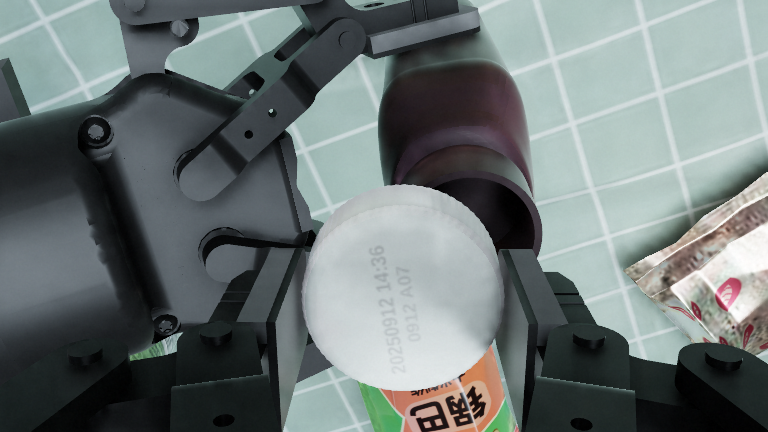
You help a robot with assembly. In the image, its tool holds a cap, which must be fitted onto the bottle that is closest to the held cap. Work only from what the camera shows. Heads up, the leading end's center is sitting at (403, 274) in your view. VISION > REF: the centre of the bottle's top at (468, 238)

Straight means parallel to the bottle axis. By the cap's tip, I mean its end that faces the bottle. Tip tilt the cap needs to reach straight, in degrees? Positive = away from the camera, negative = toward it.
-6°
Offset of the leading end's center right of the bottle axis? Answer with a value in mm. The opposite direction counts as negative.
-15.5
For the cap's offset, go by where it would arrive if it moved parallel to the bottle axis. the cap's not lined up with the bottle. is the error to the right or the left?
to the left
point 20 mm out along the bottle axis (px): (476, 281)
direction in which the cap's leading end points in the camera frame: [0.03, -0.33, 0.94]
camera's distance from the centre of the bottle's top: 17.3 cm
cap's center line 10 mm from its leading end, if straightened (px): (403, 298)
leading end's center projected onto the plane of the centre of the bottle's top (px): (402, 244)
